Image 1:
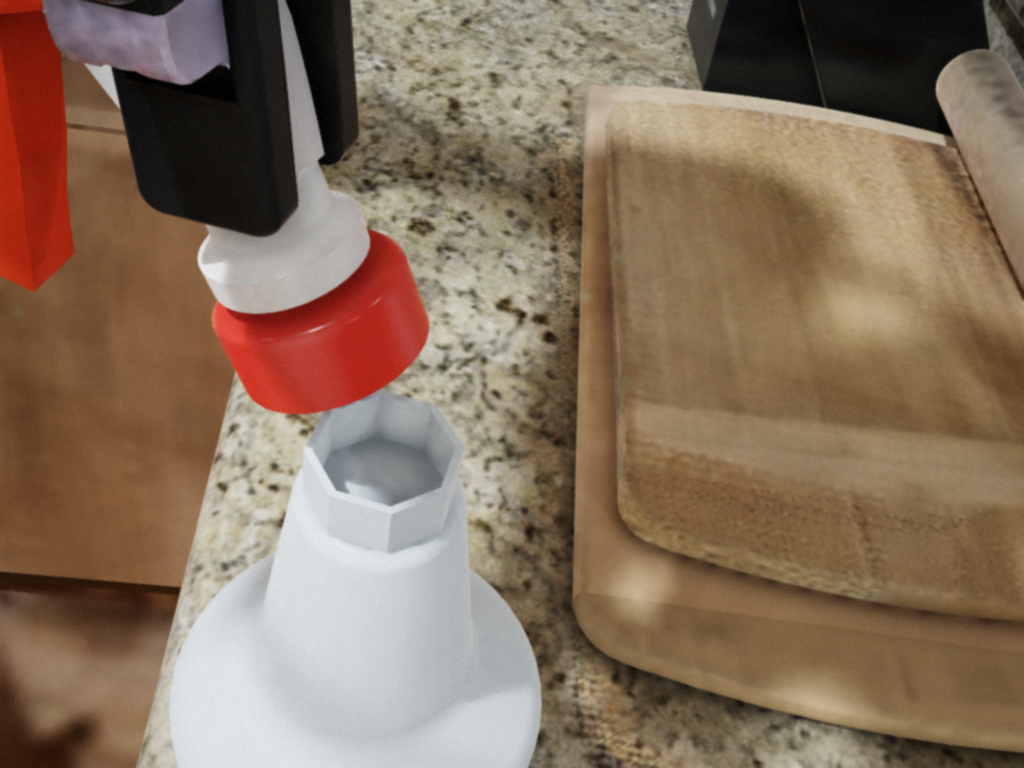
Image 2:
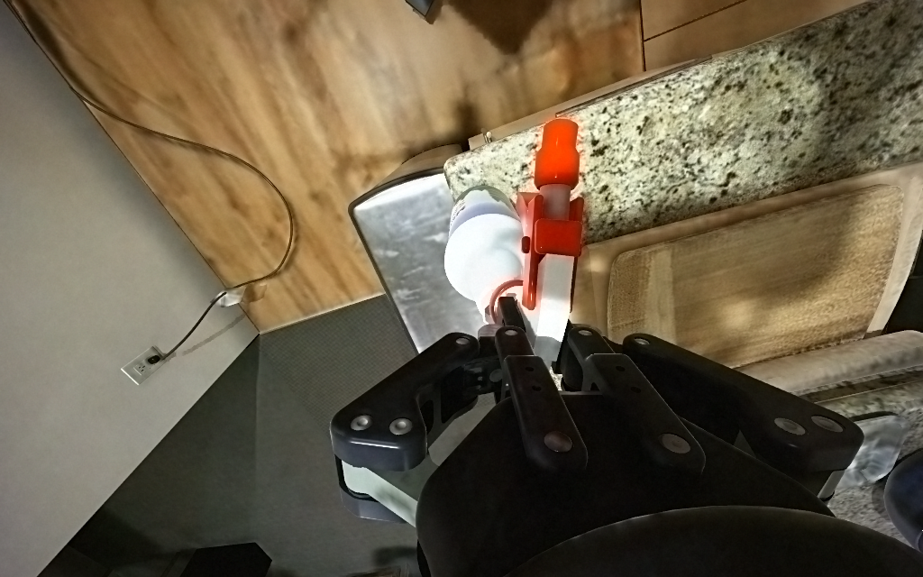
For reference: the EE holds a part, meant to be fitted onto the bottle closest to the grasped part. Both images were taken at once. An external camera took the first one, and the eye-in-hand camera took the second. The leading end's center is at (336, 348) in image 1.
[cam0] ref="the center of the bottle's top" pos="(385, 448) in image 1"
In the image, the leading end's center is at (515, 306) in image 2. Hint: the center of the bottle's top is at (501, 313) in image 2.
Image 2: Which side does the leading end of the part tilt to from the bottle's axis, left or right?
Left
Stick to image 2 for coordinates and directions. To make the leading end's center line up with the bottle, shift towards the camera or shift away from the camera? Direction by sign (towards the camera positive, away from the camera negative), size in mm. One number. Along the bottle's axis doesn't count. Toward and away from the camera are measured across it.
-10.7
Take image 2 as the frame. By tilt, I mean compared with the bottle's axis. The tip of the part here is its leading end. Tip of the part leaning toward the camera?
No
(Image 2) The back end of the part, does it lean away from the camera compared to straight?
No
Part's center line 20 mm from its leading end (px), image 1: (292, 250)
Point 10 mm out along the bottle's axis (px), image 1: (389, 410)
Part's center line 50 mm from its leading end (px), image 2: (532, 318)
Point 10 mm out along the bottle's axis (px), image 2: (503, 321)
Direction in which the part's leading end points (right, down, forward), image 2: [0.01, -0.06, 1.00]
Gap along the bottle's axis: 12.6 mm
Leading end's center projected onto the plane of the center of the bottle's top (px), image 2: (512, 296)
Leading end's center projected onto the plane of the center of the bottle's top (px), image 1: (333, 398)
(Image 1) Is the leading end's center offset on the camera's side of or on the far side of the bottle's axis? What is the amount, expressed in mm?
Far side, 10.7 mm
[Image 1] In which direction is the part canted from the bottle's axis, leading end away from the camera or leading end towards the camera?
Towards
